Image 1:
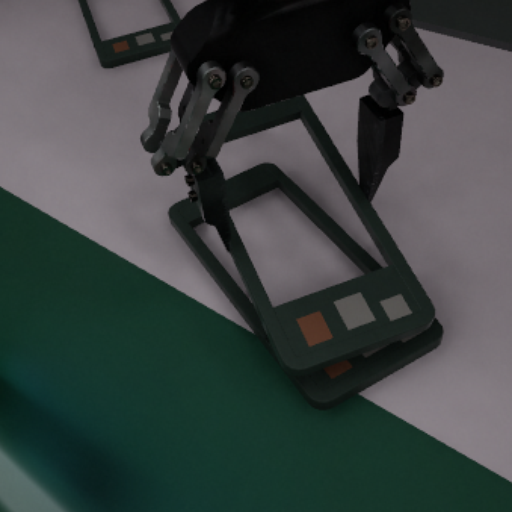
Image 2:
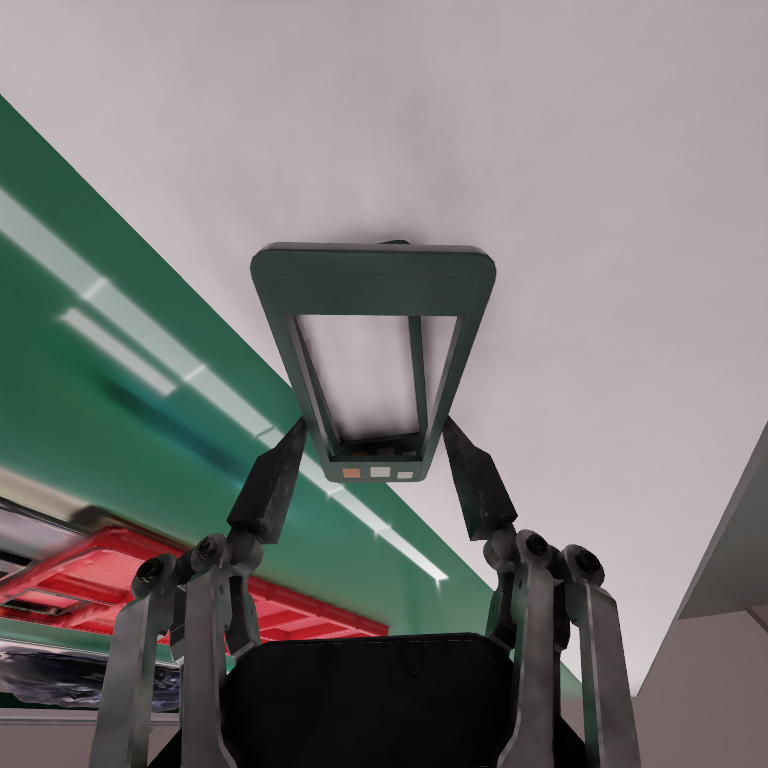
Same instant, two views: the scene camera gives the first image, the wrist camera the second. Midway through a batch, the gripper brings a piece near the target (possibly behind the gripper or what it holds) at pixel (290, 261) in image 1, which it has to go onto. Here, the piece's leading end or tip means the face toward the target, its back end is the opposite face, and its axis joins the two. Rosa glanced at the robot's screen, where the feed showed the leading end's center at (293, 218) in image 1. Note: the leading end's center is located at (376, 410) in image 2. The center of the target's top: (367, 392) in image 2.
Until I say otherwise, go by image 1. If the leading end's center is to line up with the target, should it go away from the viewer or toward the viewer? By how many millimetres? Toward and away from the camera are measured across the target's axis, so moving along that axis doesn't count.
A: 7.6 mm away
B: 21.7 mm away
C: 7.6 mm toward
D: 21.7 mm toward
C
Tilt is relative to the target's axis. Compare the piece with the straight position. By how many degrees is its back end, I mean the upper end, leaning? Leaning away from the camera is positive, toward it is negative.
-11°
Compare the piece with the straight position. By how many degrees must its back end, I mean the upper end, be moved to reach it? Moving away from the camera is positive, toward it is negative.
+11°
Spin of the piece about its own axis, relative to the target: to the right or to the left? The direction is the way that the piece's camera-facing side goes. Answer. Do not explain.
left
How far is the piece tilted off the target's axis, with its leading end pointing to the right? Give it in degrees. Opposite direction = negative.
-4
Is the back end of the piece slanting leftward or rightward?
It slants rightward.
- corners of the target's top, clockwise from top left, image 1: (162, 207), (270, 157), (452, 331), (318, 408)
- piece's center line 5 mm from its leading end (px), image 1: (293, 212)
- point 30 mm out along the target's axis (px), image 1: (287, 222)
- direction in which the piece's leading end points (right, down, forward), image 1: [0.08, 0.52, 0.85]
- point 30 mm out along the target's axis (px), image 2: (365, 423)
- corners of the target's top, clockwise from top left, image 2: (254, 264), (416, 235), (431, 464), (341, 475)
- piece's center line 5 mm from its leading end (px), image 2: (375, 417)
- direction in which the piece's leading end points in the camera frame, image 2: [-0.01, -0.71, 0.70]
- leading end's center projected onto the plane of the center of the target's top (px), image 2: (376, 384)
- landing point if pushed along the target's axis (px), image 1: (295, 251)
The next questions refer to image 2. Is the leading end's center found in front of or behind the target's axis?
in front
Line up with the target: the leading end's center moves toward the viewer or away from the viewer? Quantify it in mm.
away, 6.2 mm
